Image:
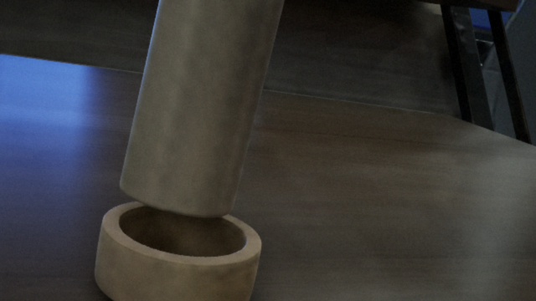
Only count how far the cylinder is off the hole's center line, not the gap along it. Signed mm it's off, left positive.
3.3 mm
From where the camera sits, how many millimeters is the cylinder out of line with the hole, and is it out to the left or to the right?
3.3 mm, to the left
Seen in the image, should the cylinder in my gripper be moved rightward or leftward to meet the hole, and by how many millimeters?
Rightward, 3.3 mm
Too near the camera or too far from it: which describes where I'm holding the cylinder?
Too far from it.
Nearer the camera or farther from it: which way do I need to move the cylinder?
Nearer the camera.
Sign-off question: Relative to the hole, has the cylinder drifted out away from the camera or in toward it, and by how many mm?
Out away from the camera, 3.0 mm
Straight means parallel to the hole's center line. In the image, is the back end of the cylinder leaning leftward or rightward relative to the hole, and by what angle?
Rightward, 3°
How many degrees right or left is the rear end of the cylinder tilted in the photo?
3° right.
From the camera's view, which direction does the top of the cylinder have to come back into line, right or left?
Left
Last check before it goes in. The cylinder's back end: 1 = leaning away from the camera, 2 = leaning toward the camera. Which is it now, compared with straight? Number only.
1
